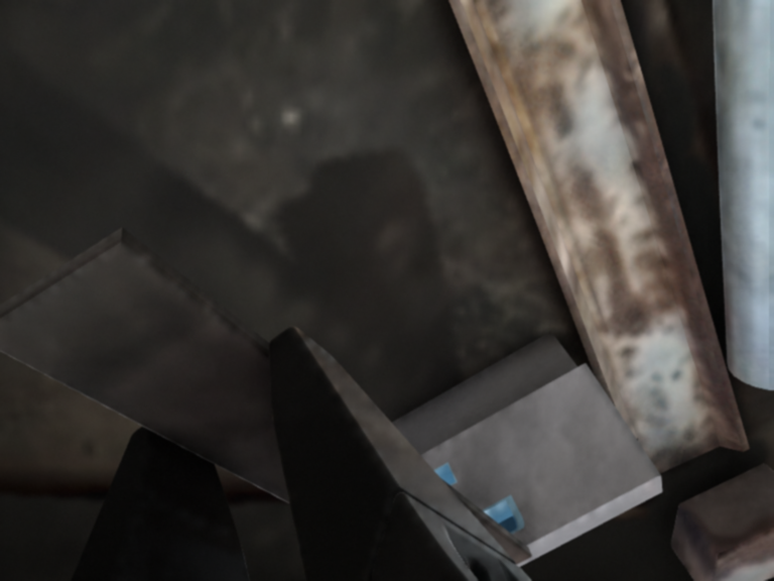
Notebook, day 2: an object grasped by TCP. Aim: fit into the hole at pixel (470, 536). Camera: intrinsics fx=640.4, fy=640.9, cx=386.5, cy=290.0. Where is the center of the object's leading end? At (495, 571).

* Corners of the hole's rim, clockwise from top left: (423, 544), (505, 500), (519, 527), (434, 572)
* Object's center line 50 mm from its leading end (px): (382, 495)
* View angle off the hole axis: 16°
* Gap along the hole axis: 7 mm
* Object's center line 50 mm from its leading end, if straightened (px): (423, 552)
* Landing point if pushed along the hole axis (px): (502, 573)
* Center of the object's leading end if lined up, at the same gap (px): (461, 532)
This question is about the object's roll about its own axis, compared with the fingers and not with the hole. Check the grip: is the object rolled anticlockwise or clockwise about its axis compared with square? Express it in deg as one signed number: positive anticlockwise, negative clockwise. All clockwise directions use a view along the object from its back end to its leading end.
1
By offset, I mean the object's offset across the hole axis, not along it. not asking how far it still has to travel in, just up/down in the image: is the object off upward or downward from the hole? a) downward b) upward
a
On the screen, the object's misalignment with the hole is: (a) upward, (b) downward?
(b) downward
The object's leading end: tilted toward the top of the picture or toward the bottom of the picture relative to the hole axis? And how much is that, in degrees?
Down, 11°
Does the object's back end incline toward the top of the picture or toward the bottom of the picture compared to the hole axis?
Up
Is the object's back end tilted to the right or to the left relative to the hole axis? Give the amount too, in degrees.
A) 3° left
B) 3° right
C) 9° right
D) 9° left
D
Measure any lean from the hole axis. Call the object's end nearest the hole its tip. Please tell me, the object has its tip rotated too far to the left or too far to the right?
Too far to the right.
